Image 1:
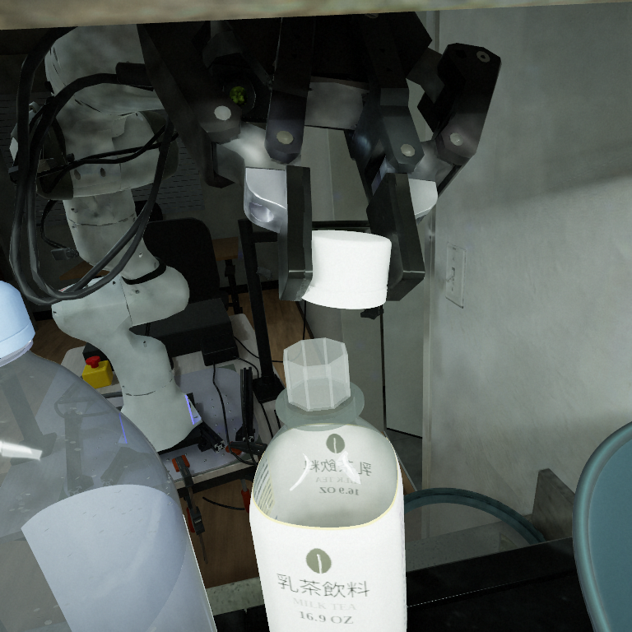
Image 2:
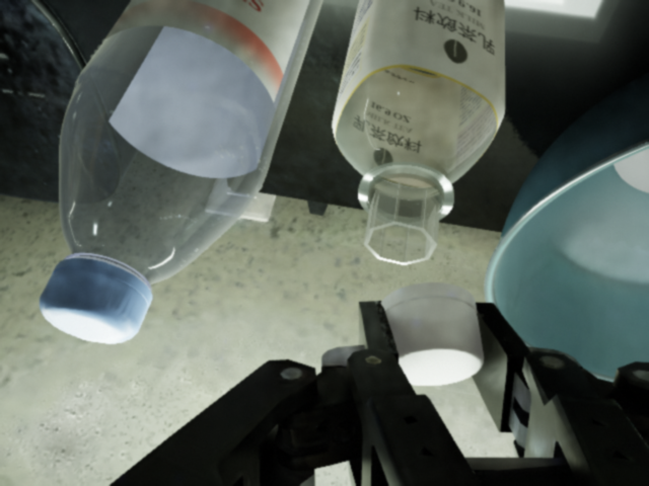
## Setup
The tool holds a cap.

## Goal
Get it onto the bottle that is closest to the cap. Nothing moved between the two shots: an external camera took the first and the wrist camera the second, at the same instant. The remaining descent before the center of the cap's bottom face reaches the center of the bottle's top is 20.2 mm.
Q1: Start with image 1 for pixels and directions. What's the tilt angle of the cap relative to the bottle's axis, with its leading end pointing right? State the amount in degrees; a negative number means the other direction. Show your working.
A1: Leading end at (341, 295)
10 mm back along its center line: (344, 266)
If it were straight, that would be at (339, 266)
The difference has a component of 4.8 px right
At about 3.09 px/mm, that's 4.8 / 3.09 = 1.6 mm
Its rear end leans asin(1.6 / 10) = 9° that way, so its leading end points left
=> -9

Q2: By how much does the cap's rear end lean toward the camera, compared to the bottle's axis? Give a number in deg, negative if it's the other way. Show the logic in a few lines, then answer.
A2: Leading end at (341, 295)
10 mm back along its center line: (344, 266)
If it were straight, that would be at (339, 266)
The difference has a component of 0.6 px away from the camera
At about 0.85 px/mm, that's 0.6 / 0.85 = 0.7 mm
Its rear end leans asin(0.7 / 10) = 4° that way, so its leading end points toward the camera
=> -4

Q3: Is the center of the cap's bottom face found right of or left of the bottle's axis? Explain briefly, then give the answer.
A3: Leading end at (341, 295), bottle at (314, 351)
Gap along the axis ≈ 20.2 mm
Pushed straight on, it lands at (344, 349)
Its miss has a component of 30.4 px right
Scale that way ≈ 2.84 px/mm
Offset = 30.4 / 2.84 = 10.7 mm
=> right
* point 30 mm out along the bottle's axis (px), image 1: (306, 269)
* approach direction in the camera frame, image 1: [0.08, 0.92, 0.38]
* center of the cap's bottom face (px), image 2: (426, 307)
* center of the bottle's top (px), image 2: (399, 244)
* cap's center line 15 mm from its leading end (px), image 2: (431, 352)
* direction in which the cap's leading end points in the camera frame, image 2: [0.01, -0.80, 0.60]
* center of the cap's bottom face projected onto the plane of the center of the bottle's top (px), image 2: (430, 253)

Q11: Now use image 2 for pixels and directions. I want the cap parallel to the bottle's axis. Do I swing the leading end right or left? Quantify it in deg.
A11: right, 10°

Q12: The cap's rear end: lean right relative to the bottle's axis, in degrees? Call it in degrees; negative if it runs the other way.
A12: 10
